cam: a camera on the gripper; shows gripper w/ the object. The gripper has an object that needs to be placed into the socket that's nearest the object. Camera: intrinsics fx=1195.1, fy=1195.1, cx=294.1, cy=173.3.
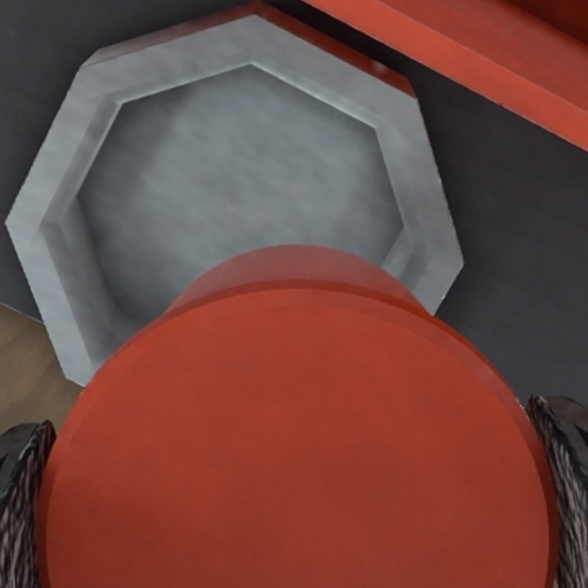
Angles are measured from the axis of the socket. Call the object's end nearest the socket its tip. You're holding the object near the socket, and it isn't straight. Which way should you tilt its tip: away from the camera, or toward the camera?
toward
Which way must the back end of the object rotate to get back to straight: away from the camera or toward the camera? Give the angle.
Away from the camera, 6°
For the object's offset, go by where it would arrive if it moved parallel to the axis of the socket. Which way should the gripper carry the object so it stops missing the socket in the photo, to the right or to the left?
It should carry it to the left.
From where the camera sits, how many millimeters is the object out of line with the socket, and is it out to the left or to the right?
8 mm, to the right
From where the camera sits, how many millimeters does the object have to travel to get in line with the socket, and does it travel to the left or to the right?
8 mm, to the left
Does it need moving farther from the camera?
No.
